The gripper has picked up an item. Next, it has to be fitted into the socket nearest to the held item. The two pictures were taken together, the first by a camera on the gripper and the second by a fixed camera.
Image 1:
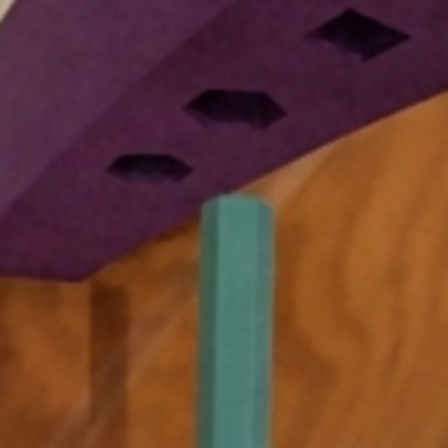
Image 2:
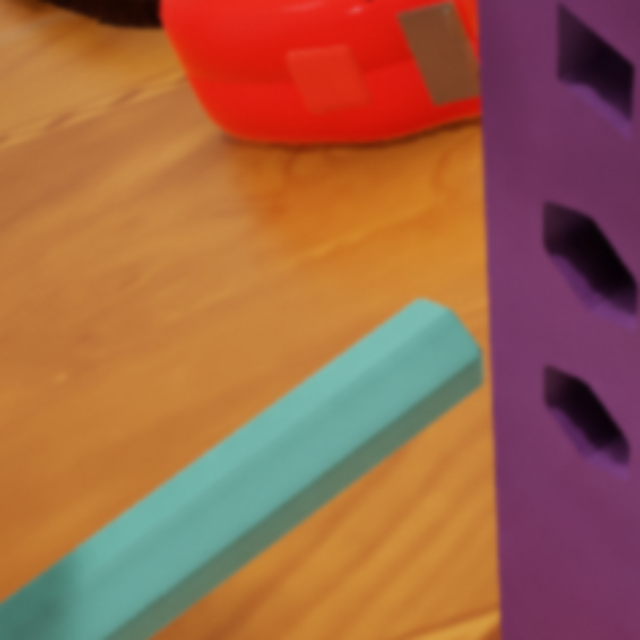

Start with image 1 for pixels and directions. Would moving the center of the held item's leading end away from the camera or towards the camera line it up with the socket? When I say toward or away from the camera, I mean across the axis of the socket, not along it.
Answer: Away

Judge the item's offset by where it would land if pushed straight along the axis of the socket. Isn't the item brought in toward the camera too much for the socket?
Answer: Yes

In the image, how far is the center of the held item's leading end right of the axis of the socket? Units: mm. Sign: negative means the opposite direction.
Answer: 1

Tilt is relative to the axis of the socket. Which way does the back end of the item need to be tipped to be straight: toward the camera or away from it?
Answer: The back end needs to be tipped toward the camera.
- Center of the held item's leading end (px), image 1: (238, 204)
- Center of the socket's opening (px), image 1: (234, 110)
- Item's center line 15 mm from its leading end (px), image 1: (235, 317)
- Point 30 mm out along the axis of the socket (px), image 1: (226, 323)
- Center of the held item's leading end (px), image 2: (454, 338)
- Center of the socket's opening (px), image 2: (589, 265)
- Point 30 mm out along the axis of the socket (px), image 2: (312, 458)
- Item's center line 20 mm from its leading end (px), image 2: (264, 480)
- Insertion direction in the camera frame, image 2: [0.72, -0.56, 0.41]
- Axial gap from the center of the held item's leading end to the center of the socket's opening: 15 mm
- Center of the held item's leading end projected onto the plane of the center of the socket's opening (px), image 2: (587, 247)
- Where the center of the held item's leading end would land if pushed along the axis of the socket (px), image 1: (241, 103)

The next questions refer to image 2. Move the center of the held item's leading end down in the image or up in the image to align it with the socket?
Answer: Down
